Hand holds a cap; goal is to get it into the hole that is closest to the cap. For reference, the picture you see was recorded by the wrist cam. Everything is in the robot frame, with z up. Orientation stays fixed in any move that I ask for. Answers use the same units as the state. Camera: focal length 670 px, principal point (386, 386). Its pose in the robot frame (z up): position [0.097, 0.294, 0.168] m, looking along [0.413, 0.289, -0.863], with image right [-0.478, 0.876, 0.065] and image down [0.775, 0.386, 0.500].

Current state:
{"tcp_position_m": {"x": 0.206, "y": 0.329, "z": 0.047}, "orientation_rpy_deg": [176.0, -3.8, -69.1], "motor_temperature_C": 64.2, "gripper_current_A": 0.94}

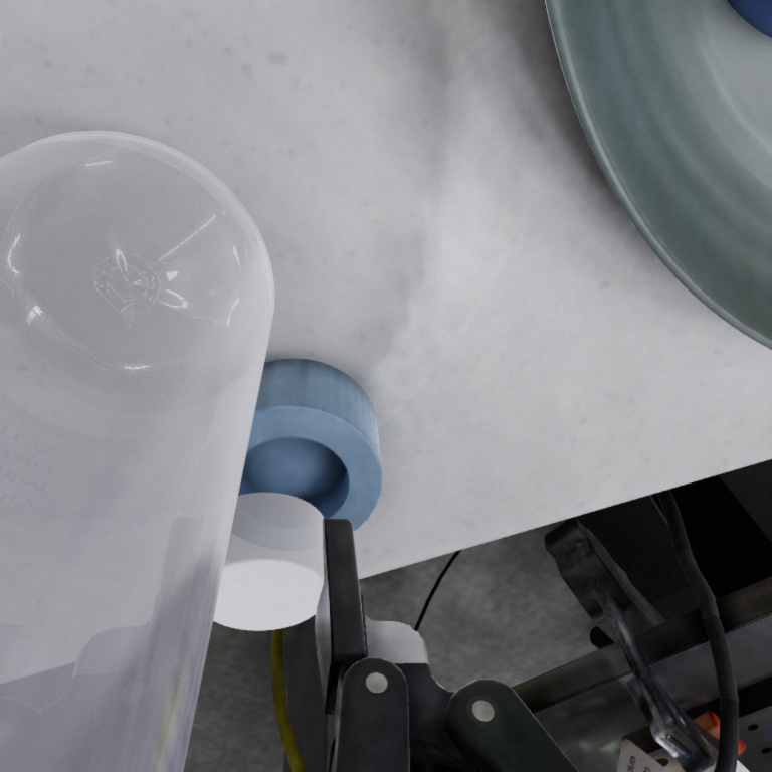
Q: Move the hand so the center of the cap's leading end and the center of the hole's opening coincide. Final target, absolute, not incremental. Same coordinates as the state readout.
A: {"x": 0.204, "y": 0.334, "z": 0.028}

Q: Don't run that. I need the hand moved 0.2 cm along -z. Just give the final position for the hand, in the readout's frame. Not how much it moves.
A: {"x": 0.206, "y": 0.329, "z": 0.045}
